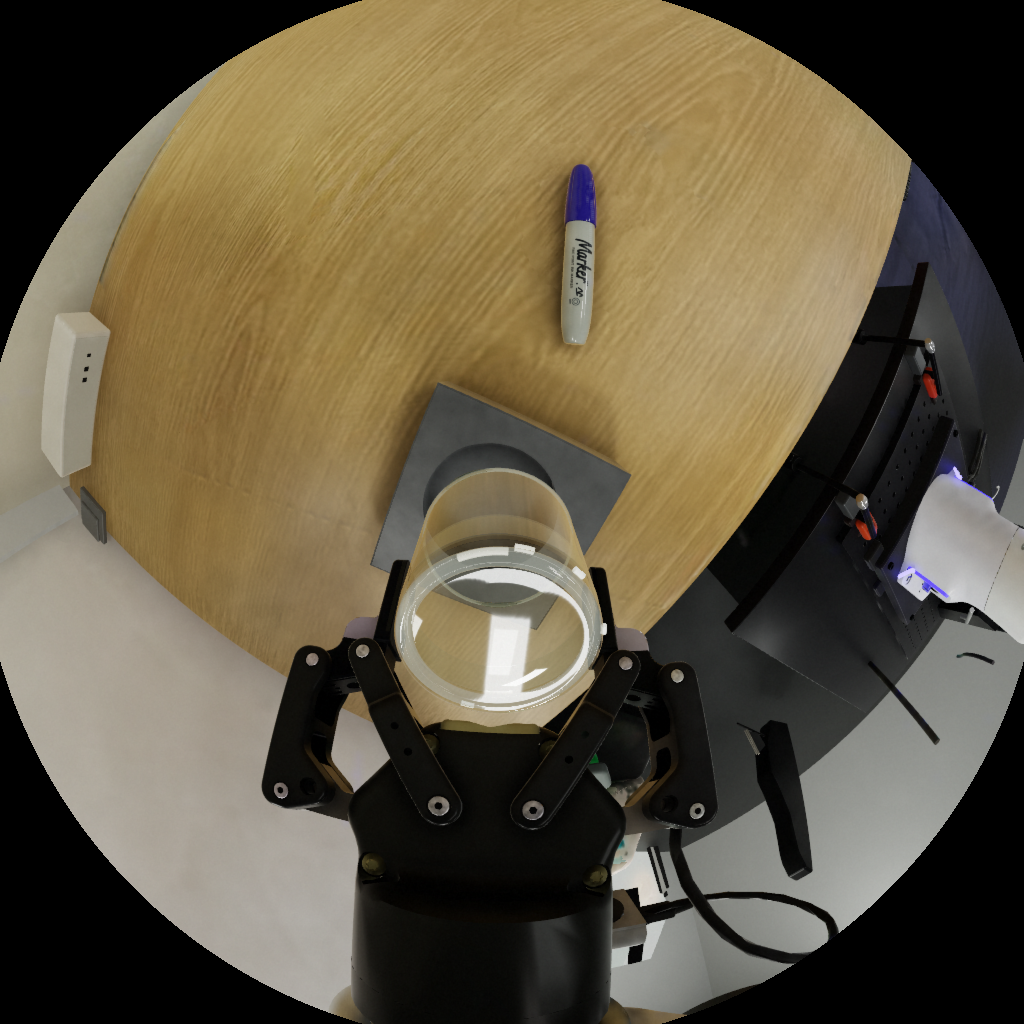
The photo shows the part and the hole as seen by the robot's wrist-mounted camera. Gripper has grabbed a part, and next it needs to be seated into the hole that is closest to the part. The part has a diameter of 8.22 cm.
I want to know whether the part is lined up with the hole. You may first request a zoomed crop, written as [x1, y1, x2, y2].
[350, 320, 710, 680]
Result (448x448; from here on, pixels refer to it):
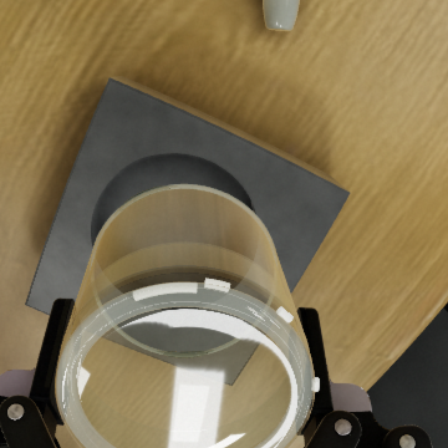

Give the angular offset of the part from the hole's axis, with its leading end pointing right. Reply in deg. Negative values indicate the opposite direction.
-1.0

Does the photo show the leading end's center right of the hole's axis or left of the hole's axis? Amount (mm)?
right, 6.0 mm

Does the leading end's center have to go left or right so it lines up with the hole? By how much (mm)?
left, 6.0 mm

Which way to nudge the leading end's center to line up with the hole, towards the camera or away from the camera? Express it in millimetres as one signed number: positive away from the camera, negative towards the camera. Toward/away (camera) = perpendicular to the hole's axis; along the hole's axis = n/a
-3.0

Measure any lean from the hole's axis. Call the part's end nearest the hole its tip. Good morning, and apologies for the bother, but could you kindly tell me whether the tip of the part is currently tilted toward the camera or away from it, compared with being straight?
Away

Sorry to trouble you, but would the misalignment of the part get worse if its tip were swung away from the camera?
Yes

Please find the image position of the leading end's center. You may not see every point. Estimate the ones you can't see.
[183, 276]

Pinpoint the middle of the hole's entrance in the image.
[173, 237]

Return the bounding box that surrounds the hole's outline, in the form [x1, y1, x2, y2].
[91, 153, 258, 311]

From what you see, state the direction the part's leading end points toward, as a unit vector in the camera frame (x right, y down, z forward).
[-0.04, -0.34, 0.94]

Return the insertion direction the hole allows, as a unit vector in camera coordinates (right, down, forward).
[-0.02, -0.37, 0.93]

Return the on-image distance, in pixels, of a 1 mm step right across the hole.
2.0

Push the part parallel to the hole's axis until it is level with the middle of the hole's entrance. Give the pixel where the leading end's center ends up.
[184, 243]

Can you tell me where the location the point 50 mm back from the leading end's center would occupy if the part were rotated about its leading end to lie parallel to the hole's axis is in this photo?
[180, 340]

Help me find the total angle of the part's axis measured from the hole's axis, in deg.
2.1°
